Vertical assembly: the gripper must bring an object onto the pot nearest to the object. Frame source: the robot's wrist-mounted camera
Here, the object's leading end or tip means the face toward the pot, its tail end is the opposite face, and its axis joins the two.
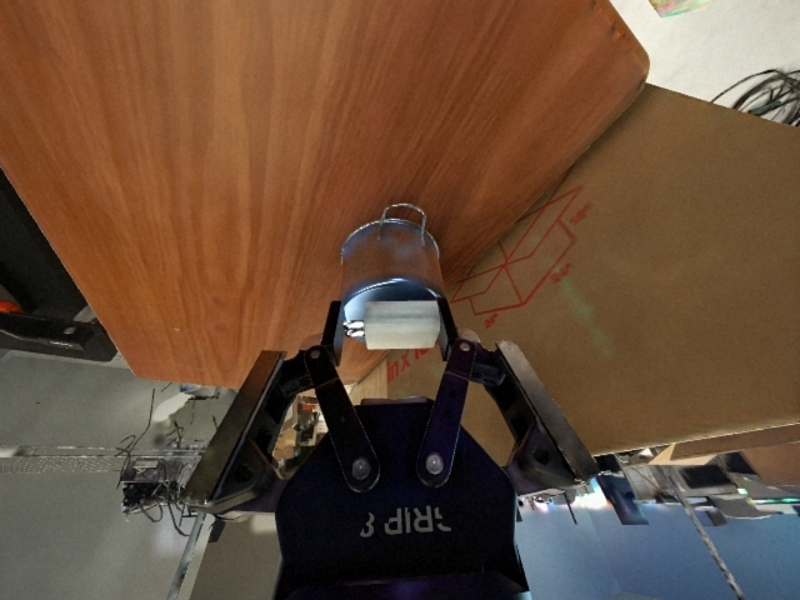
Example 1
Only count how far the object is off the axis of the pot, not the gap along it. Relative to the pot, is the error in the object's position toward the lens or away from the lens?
Toward the lens
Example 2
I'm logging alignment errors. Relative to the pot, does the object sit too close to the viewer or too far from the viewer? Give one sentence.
It sits too close to the viewer.
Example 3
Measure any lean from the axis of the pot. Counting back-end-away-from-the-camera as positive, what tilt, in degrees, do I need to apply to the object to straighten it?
-6 degrees
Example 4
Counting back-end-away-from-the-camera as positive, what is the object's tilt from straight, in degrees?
6 degrees
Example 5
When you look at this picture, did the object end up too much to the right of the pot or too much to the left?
right
